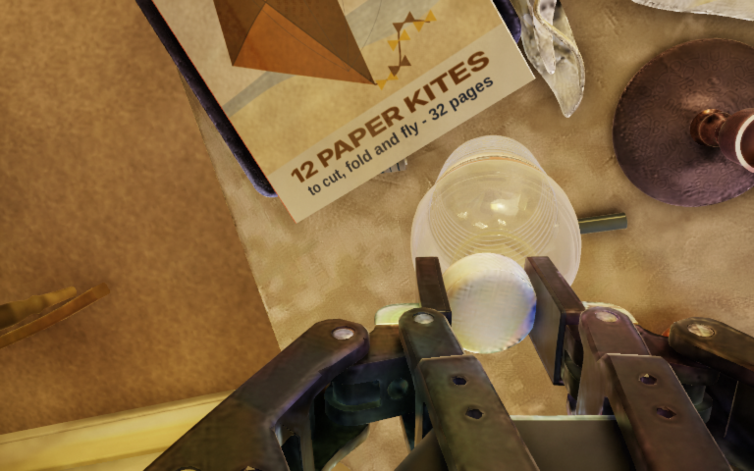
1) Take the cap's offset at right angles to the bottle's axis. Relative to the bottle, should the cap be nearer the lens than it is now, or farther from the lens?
Nearer
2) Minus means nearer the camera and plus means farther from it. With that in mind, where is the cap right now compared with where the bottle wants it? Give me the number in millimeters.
+1 mm
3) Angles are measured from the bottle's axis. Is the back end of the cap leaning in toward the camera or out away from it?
away
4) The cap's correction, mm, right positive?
4 mm
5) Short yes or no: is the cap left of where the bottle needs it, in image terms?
Yes
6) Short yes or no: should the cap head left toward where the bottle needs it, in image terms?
No
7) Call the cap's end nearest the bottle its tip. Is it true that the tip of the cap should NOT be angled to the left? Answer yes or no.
yes
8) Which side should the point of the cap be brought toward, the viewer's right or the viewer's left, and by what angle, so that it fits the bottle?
The viewer's right, 10°
